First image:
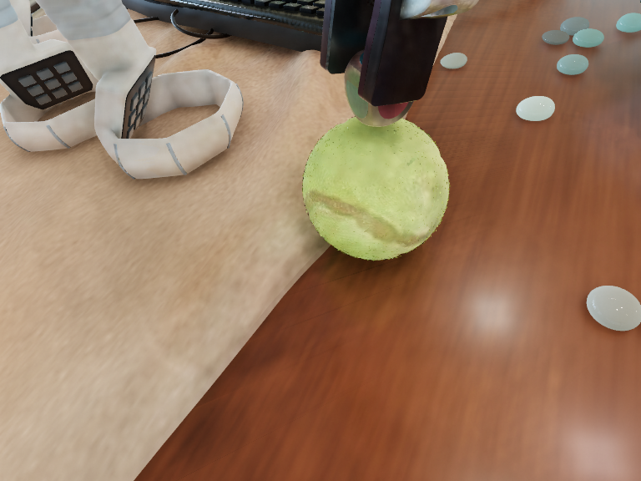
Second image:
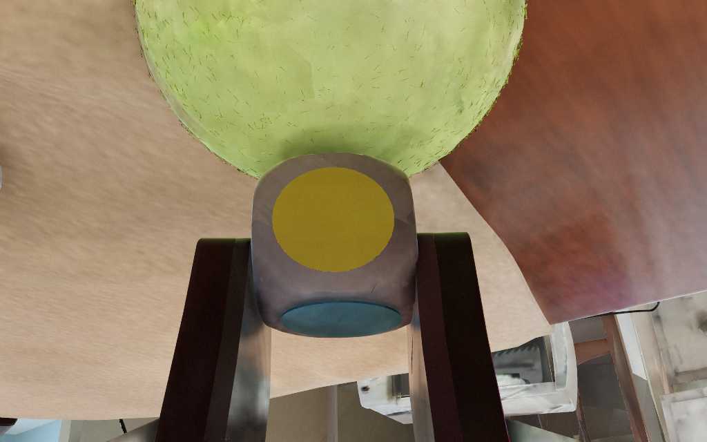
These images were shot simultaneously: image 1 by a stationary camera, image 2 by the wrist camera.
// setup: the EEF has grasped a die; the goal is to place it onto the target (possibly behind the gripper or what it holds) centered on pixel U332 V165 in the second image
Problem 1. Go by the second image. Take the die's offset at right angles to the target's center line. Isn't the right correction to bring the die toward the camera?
No

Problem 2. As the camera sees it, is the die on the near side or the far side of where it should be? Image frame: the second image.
the near side
